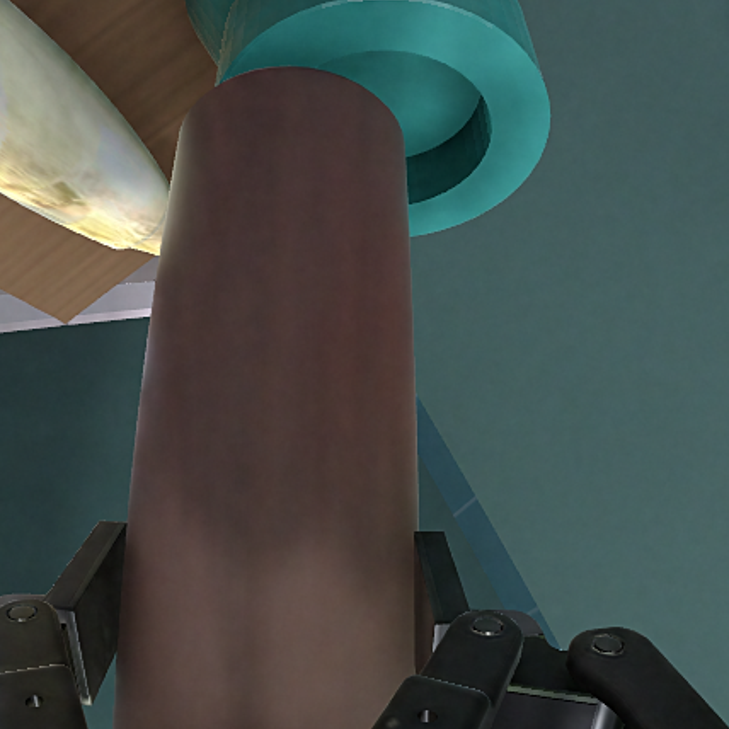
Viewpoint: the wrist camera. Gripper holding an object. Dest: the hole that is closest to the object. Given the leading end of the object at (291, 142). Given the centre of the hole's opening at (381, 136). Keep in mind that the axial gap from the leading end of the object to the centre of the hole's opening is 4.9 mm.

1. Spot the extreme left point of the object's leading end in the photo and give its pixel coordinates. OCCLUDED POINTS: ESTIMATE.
(185, 145)
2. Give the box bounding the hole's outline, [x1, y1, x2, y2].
[271, 50, 491, 207]
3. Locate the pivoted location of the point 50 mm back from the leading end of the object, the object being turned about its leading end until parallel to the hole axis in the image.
(286, 284)
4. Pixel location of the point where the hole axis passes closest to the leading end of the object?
(382, 148)
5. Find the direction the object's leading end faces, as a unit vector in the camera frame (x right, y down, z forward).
[0.02, -0.93, 0.36]
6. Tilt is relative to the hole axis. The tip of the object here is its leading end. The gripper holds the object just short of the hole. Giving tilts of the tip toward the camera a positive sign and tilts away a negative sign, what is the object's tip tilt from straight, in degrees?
+3°
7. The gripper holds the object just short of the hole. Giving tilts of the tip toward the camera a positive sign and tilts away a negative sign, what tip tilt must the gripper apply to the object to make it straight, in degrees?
-3°
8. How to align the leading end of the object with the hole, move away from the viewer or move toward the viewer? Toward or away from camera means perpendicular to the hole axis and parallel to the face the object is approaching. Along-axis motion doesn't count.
Away
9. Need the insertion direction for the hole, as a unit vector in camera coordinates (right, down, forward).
[0.00, -0.91, 0.42]
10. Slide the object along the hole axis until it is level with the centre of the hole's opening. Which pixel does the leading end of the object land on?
(292, 131)
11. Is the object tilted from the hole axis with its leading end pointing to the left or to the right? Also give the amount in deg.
Right, 1 deg
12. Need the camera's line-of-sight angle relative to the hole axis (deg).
44 deg
